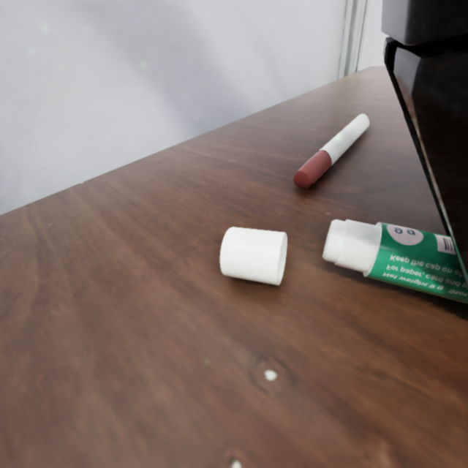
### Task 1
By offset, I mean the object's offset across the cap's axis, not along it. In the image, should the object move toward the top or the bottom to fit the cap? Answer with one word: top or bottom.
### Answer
bottom
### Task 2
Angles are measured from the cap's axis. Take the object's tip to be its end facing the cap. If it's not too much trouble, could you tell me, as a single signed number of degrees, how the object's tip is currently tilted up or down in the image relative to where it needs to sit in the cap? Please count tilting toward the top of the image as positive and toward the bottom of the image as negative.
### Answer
+7.0°
